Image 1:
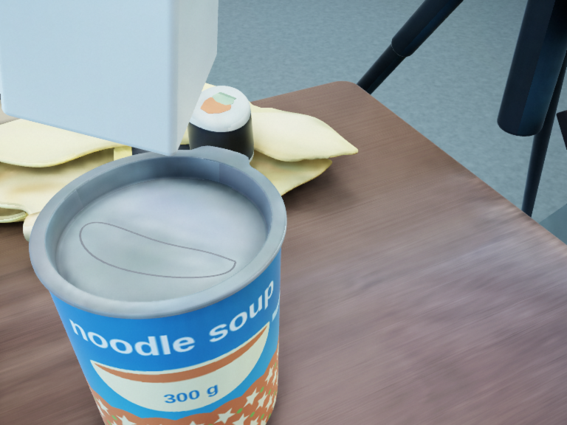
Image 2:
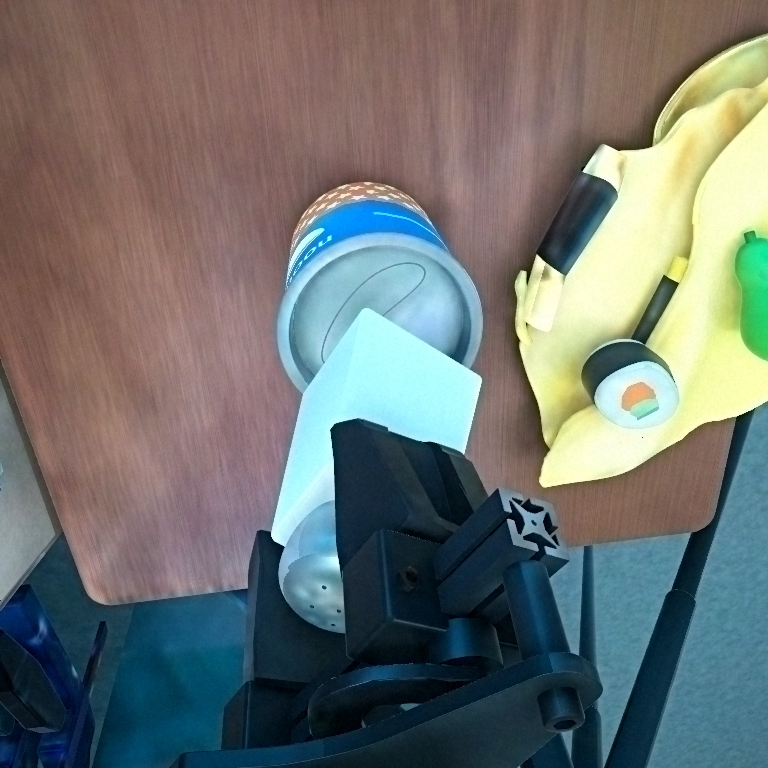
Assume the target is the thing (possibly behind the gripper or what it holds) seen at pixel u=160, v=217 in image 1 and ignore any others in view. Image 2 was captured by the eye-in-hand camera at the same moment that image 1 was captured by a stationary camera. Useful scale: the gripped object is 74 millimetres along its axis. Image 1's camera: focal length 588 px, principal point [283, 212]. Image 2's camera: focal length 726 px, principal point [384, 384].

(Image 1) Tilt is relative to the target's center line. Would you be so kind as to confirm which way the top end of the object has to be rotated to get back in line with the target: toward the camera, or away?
Away
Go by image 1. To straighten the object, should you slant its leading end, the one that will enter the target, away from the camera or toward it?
toward
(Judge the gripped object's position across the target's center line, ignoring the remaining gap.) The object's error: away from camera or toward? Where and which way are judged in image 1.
Toward the camera.
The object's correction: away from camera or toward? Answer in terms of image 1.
Away from the camera.
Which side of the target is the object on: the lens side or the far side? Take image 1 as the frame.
the lens side
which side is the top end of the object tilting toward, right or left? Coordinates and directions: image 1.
right
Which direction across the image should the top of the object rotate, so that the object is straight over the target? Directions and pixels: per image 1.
Left
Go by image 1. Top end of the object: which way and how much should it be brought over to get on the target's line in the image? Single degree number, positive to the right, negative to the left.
-7.8°
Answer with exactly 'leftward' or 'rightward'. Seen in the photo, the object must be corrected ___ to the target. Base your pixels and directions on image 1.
rightward
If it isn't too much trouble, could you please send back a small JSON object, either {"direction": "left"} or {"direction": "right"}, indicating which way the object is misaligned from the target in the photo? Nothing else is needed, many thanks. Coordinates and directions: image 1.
{"direction": "left"}
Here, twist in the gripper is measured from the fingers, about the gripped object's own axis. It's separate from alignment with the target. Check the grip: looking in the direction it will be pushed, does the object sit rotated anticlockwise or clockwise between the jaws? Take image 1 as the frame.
It sits rotated clockwise between the jaws.
